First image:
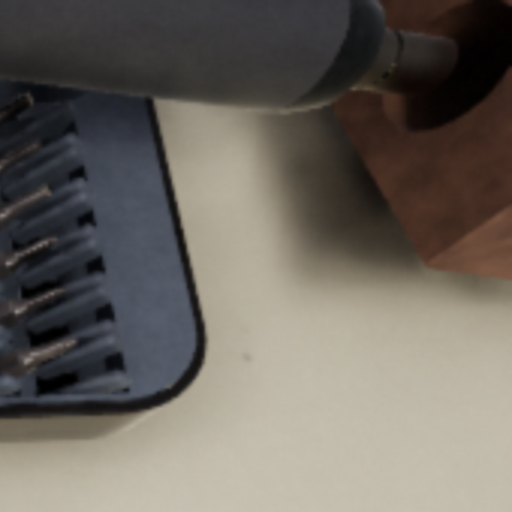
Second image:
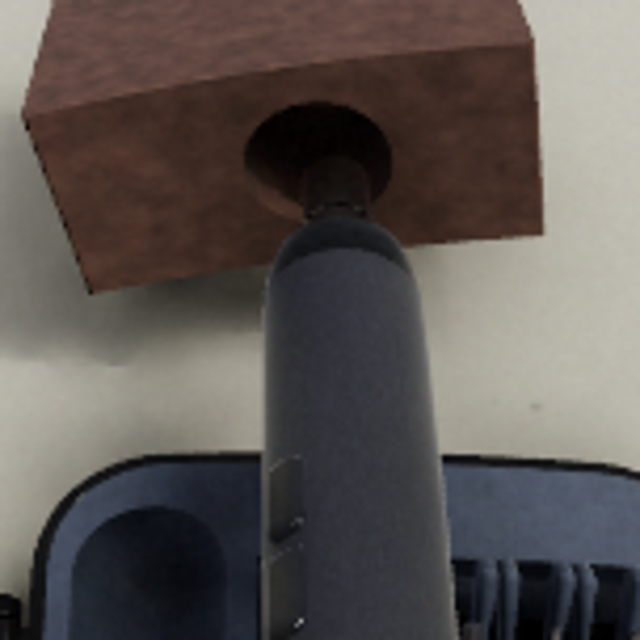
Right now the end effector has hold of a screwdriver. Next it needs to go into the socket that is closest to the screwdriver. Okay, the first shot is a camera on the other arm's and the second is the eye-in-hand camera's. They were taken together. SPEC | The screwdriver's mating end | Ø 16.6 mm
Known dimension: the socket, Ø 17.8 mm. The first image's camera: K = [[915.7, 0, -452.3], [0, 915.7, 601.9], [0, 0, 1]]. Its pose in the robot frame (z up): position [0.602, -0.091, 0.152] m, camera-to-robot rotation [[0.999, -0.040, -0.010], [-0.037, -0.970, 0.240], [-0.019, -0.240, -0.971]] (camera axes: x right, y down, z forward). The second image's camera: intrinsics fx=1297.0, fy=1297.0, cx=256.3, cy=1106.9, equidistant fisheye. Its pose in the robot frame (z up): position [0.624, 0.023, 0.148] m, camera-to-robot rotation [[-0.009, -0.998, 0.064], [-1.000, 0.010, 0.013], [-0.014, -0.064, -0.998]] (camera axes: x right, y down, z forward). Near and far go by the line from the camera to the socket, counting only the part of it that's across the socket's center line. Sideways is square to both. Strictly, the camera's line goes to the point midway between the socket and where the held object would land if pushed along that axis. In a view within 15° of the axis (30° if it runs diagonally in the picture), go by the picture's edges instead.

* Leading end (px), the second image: [335, 179]
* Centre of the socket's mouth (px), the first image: [447, 67]
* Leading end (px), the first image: [431, 68]
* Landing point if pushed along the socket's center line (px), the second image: [333, 159]
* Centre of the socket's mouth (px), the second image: [317, 164]
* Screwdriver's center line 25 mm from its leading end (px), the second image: [343, 310]
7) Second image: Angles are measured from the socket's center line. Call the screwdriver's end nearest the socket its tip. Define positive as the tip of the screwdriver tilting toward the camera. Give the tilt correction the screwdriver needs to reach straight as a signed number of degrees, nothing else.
-2.9
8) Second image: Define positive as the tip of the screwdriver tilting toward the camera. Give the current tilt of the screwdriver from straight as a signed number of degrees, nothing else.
2.9
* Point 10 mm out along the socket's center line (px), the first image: [397, 57]
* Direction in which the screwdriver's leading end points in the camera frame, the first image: [0.98, 0.02, 0.17]
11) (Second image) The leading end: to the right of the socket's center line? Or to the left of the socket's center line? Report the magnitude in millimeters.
1.8 mm right
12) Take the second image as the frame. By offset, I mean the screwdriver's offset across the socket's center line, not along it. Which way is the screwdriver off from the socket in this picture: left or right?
right
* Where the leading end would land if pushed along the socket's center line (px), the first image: [456, 73]
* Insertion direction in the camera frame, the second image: [-0.01, -0.95, 0.30]
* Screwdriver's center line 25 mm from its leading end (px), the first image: [291, 48]
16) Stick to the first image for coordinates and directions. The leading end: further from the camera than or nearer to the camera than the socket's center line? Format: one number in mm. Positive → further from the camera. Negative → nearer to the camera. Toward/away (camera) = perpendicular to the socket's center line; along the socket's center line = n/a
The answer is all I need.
-1.8
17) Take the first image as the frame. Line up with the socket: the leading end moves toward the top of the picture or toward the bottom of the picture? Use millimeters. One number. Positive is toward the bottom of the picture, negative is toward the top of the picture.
-0.5
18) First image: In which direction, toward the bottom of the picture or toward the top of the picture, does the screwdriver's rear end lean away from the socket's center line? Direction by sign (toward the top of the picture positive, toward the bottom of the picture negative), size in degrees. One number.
-2.0
